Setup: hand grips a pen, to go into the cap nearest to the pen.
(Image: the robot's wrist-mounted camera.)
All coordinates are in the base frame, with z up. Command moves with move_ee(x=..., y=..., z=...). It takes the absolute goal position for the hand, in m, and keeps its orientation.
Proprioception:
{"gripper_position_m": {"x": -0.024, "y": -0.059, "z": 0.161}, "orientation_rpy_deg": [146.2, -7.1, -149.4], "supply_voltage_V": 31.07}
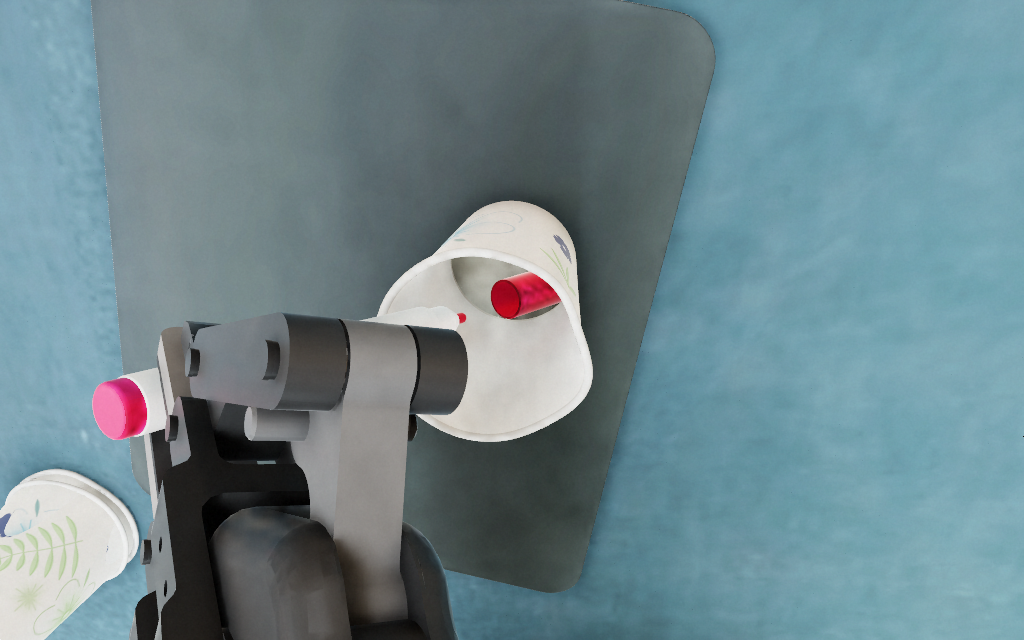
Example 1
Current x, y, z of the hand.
{"x": -0.024, "y": -0.059, "z": 0.161}

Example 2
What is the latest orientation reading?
[146.2, -7.1, -149.4]

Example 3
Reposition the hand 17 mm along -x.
move_ee(x=-0.041, y=-0.059, z=0.161)
